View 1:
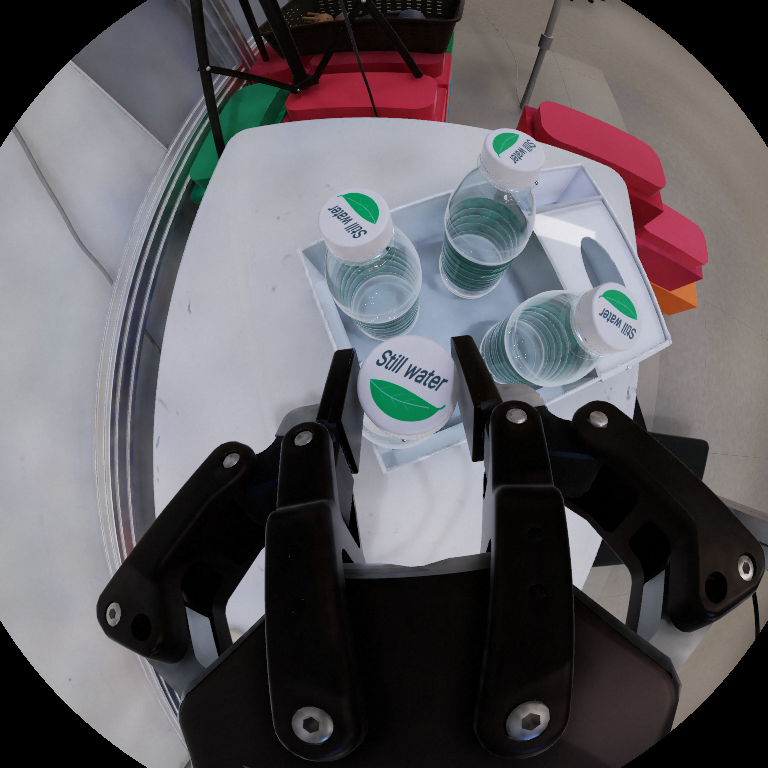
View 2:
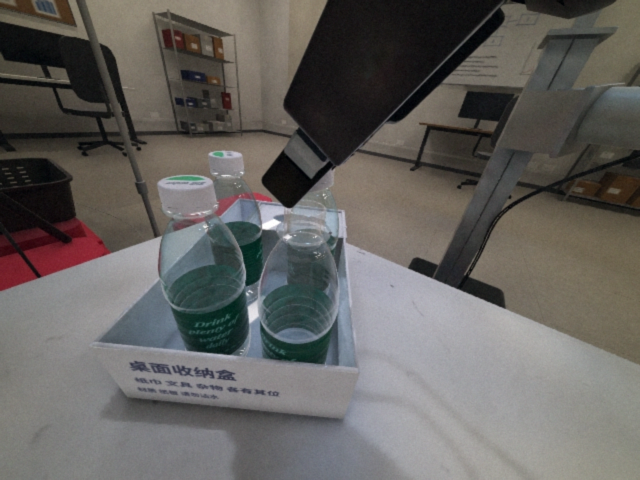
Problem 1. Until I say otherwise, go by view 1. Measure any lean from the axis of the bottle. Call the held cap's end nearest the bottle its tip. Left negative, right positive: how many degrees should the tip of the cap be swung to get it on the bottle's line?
-2°

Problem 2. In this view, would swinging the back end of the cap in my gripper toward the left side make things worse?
Yes

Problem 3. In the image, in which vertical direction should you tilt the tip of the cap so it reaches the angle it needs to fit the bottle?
Up

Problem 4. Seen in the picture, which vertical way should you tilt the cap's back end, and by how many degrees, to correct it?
Down, 12°

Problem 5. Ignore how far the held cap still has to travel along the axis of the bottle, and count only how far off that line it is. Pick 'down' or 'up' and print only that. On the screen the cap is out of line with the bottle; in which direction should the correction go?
down

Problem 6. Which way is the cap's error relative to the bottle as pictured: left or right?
Right

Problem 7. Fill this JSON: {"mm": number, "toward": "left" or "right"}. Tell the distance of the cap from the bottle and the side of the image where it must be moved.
{"mm": 8.4, "toward": "left"}

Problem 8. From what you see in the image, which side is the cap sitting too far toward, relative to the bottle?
The right
